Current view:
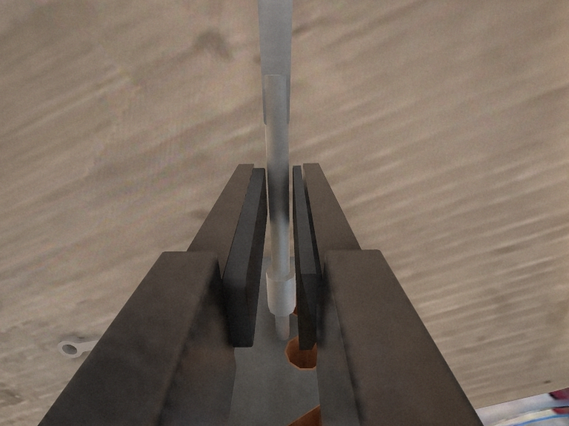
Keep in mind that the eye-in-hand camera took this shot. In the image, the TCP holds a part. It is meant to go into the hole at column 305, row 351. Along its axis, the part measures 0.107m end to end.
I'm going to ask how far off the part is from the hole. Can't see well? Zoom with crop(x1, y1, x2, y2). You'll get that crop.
crop(200, 260, 340, 400)
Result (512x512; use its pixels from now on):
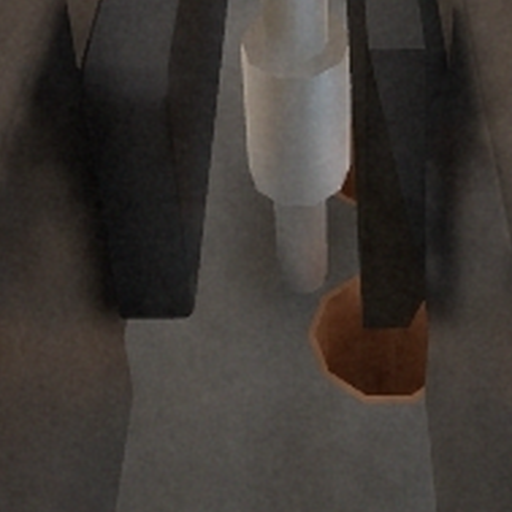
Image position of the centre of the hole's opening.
[383, 334]
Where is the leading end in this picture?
[302, 272]
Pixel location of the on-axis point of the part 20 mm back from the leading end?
[298, 127]
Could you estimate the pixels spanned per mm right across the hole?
10.7
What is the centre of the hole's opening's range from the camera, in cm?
10.6 cm
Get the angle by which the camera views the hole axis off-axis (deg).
39
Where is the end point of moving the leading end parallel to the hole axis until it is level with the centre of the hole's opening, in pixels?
[302, 282]
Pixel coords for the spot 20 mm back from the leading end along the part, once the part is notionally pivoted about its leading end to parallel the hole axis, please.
[300, 110]
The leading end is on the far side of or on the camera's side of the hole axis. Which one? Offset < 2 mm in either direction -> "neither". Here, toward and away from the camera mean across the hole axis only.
far side
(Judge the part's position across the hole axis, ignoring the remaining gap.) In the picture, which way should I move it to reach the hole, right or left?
right
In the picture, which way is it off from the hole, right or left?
left
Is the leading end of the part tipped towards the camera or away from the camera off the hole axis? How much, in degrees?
6 degrees away
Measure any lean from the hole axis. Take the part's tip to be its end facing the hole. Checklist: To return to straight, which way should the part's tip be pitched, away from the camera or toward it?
The tip should be pitched 6° toward the camera.
